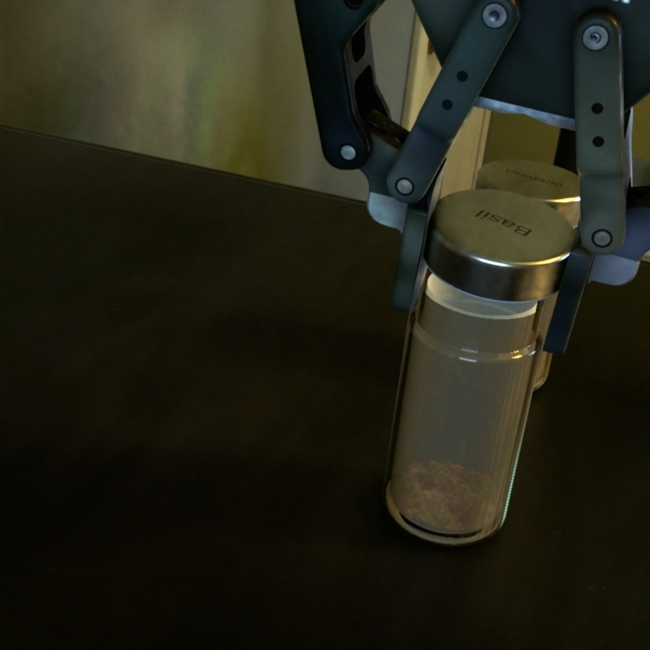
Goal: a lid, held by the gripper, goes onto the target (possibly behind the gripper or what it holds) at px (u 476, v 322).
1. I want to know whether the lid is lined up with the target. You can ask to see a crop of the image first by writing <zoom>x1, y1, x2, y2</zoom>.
<zoom>350, 180, 640, 470</zoom>
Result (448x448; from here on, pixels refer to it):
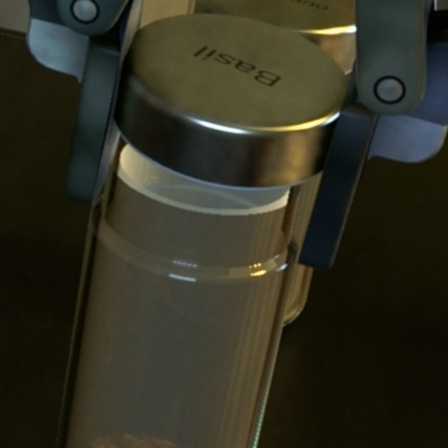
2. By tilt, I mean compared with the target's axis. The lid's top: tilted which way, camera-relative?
Toward the camera.
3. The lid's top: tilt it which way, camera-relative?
Away from the camera.
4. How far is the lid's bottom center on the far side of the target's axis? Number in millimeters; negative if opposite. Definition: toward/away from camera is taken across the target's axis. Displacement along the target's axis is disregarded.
-10
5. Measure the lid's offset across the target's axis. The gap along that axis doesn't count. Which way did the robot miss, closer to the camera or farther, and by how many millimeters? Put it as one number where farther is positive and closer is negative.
-10 mm
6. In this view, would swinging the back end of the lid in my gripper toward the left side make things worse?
No
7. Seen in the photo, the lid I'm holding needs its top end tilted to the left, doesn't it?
Yes
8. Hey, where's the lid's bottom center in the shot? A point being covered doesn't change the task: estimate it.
(223, 127)
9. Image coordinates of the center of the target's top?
(195, 220)
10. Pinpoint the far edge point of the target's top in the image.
(204, 176)
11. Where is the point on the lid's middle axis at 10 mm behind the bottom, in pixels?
(233, 83)
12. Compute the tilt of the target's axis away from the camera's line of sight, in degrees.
63°
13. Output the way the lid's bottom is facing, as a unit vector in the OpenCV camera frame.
[-0.10, 0.81, 0.58]
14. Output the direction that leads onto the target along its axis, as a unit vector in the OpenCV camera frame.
[-0.09, 0.87, 0.48]
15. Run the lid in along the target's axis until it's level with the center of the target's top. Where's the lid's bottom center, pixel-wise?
(201, 243)
